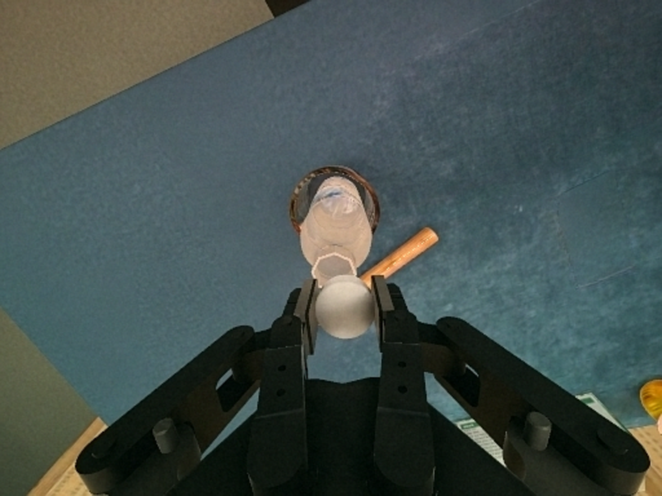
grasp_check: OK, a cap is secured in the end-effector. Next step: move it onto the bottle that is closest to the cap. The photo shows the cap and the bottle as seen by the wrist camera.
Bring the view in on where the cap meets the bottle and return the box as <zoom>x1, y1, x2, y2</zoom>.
<zoom>280, 230, 420, 370</zoom>
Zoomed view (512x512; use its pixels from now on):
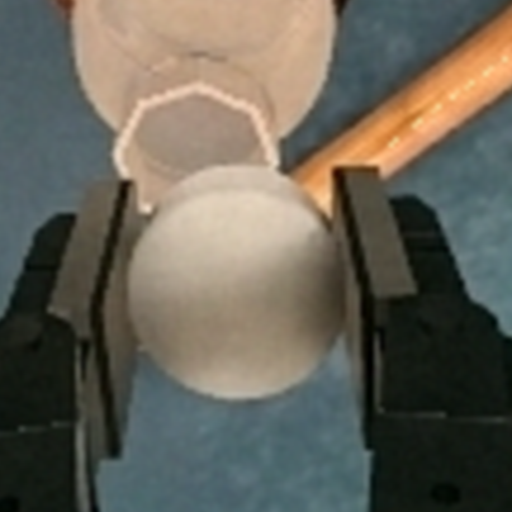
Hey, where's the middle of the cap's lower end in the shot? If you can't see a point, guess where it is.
(237, 264)
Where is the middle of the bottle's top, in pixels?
(195, 159)
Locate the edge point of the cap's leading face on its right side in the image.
(340, 267)
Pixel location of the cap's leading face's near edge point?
(240, 164)
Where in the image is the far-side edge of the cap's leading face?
(235, 362)
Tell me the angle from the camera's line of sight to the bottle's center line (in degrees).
26°
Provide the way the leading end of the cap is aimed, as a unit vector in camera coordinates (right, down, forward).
[0.06, -0.11, 0.99]
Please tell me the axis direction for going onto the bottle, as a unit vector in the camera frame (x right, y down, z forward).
[0.03, -0.36, 0.93]
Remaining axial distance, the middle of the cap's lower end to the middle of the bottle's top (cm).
0.64 cm
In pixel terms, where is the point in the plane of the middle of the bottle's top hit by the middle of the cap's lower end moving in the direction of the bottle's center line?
(237, 242)
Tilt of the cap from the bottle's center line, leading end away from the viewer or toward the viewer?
away
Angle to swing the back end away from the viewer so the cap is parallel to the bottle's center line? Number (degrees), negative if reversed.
15
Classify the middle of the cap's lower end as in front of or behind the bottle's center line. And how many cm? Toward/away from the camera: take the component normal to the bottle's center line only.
behind, 1.42 cm
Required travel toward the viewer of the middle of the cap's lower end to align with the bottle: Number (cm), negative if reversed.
1.42
